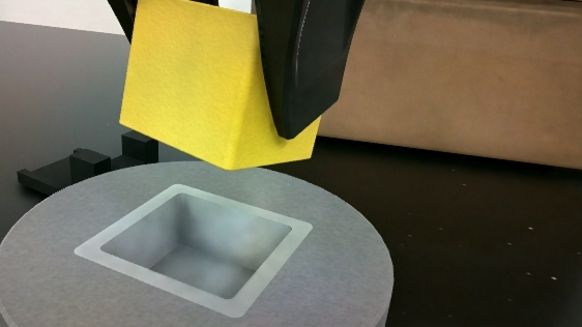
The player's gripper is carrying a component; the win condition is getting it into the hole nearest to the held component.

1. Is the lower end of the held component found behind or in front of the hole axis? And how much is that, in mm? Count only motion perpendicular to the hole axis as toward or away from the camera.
3 mm behind

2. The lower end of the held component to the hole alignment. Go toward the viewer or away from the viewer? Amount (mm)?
3 mm toward

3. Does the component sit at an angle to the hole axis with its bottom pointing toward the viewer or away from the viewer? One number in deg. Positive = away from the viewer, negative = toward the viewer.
-8

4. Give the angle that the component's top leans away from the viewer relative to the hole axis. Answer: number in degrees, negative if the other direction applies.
8

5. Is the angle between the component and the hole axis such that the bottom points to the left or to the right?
Left

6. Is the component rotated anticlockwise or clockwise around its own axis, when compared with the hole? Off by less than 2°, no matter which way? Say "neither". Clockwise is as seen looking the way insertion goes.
Clockwise
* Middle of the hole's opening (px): (201, 237)
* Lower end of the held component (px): (217, 141)
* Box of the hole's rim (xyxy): [96, 191, 294, 301]
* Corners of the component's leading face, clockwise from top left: (116, 122), (210, 120), (312, 158), (227, 172)
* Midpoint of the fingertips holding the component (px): (248, 94)
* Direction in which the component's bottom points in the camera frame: [-0.21, 0.94, 0.25]
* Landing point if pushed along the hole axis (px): (214, 231)
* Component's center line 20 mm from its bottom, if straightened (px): (220, 60)
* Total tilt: 12°
